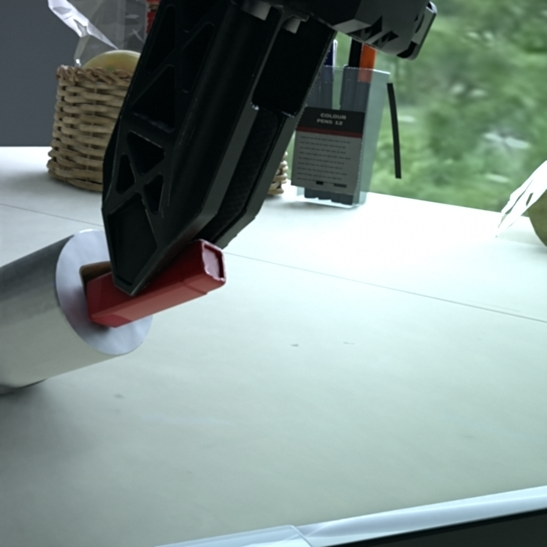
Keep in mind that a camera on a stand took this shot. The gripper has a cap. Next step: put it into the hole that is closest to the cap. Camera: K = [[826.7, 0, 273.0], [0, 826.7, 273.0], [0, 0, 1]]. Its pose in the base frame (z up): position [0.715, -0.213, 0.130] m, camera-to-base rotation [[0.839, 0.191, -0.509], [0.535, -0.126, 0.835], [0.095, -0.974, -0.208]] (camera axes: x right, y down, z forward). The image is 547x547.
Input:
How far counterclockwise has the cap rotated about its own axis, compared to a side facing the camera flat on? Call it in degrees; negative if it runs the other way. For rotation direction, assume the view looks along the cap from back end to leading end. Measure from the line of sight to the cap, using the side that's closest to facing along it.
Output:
-28

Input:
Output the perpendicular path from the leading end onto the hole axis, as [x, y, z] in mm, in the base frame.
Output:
[-1.4, 4.5, 2.8]

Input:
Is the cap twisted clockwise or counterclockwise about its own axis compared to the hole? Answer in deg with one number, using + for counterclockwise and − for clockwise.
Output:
-22

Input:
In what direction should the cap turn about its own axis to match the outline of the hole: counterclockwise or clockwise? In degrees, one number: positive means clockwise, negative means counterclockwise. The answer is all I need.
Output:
-22

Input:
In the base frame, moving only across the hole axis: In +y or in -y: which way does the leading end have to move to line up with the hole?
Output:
+y

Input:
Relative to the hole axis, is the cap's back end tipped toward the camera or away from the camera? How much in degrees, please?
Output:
away, 6°

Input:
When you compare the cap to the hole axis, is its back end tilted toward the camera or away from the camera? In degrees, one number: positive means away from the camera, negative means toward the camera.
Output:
6

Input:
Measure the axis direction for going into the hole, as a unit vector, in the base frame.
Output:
[-0.89, 0.00, -0.45]

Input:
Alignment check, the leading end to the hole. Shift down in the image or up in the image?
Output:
up

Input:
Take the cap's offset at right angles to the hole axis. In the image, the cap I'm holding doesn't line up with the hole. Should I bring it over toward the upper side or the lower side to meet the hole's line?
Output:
upper

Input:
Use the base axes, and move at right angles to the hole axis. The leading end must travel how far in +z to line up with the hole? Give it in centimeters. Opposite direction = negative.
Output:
0.3

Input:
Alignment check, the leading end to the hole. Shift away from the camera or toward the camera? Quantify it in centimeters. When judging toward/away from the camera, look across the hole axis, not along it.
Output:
away, 0.5 cm

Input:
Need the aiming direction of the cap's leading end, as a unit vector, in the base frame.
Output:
[-0.88, -0.11, -0.47]

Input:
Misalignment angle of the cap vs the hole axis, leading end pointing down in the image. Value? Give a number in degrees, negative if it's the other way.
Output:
1

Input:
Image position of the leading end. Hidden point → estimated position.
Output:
(101, 305)

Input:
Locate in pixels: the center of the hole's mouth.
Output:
(107, 291)

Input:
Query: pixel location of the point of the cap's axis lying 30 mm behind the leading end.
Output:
(196, 268)

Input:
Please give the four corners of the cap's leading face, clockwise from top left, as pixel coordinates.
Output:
(85, 279), (115, 290), (117, 330), (87, 320)

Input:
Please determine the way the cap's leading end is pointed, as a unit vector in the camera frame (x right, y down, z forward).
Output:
[-0.84, 0.31, 0.45]

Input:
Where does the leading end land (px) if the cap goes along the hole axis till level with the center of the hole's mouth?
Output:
(98, 306)
